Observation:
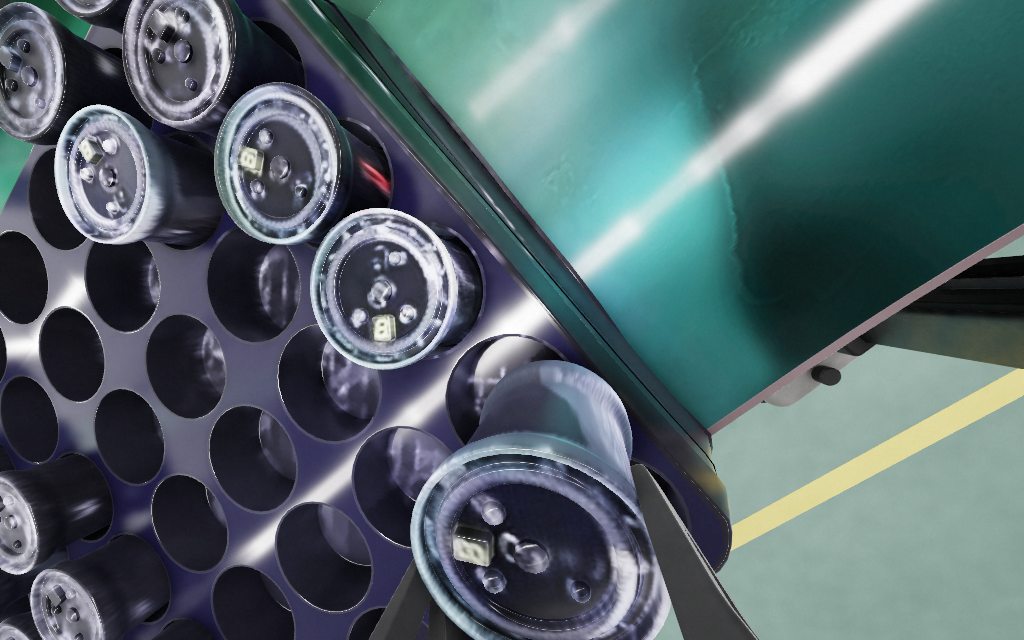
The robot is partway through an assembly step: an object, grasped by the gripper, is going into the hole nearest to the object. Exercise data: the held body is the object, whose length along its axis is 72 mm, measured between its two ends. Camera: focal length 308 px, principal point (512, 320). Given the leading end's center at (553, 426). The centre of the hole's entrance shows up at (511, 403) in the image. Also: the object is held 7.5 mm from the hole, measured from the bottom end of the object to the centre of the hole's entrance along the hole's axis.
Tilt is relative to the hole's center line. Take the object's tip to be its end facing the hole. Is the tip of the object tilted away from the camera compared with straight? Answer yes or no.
no

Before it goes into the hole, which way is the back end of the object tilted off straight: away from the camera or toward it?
The back end is tilted 6° away from the camera.
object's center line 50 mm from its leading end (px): (540, 504)
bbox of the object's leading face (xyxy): [486, 358, 628, 489]
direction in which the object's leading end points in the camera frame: [0.22, -0.19, 0.96]
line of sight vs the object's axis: 31°
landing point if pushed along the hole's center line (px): (554, 420)
